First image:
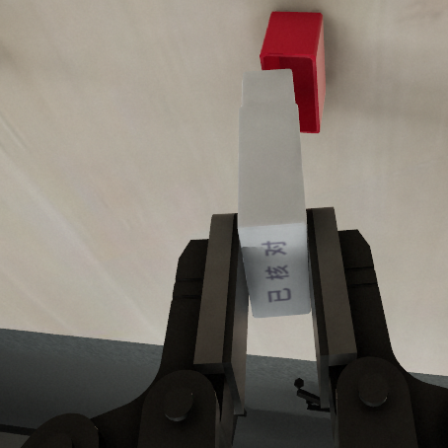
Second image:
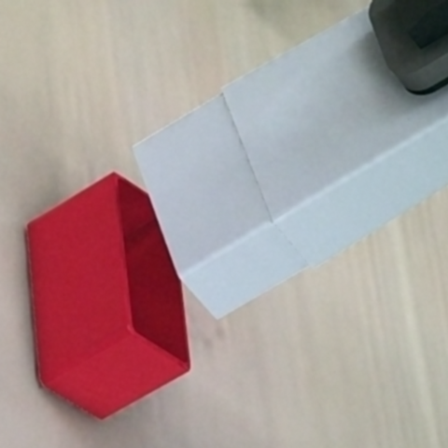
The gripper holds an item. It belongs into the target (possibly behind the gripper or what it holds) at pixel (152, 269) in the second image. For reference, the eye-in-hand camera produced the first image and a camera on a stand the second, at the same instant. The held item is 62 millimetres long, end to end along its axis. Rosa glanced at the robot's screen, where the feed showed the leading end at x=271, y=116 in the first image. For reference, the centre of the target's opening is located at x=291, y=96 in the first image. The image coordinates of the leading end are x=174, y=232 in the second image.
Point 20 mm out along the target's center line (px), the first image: x=282, y=143
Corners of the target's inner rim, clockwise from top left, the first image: x=262, y=55, x=312, y=57, x=317, y=132, x=274, y=129
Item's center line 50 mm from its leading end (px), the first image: x=275, y=235
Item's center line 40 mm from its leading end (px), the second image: x=366, y=118
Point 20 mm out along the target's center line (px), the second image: x=237, y=220
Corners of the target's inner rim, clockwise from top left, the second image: x=116, y=174, x=171, y=211, x=188, y=366, x=132, y=330
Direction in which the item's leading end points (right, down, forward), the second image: [-0.84, 0.49, 0.23]
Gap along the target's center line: 10 mm
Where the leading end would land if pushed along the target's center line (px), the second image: x=133, y=256
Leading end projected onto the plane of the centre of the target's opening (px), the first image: x=276, y=95

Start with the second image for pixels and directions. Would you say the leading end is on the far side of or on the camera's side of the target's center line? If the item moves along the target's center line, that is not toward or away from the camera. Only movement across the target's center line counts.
Camera's side

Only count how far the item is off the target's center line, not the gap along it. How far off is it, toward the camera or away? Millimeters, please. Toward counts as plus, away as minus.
+4 mm

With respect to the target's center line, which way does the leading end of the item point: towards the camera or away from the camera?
Towards

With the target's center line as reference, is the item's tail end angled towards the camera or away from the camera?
Away

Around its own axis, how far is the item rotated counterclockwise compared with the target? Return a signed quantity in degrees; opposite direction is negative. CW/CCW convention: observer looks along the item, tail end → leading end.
-1.1
